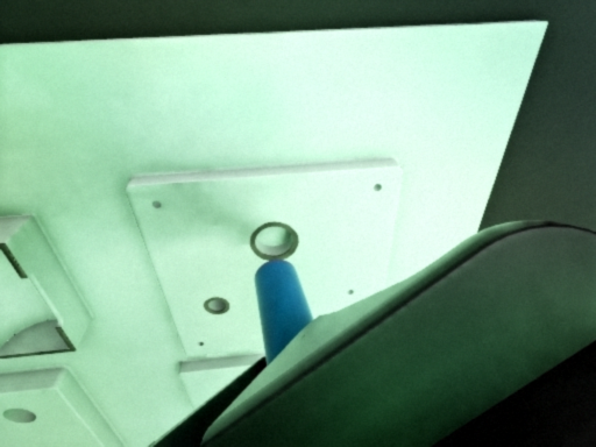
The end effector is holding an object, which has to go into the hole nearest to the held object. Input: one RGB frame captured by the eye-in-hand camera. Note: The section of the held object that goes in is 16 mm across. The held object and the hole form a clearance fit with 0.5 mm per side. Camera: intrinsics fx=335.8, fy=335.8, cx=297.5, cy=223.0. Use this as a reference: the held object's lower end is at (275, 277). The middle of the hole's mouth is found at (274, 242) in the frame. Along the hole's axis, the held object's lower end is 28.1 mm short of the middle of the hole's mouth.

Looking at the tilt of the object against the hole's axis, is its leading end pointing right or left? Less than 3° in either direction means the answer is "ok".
left
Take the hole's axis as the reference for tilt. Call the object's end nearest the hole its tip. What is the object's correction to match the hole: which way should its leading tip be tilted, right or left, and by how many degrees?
Right, 6 degrees
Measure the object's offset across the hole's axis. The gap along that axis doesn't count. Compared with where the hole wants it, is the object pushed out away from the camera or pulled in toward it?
Pulled in
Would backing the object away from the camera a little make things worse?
No
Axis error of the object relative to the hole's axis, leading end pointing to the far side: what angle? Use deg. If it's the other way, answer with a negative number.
+9
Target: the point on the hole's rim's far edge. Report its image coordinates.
(275, 256)
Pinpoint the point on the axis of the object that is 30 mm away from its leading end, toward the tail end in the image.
(290, 334)
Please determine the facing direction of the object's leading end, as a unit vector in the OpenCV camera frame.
[-0.20, -0.42, 0.89]
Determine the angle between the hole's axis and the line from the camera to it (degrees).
38°
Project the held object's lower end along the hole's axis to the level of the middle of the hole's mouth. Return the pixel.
(272, 232)
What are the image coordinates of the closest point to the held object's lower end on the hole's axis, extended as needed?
(277, 287)
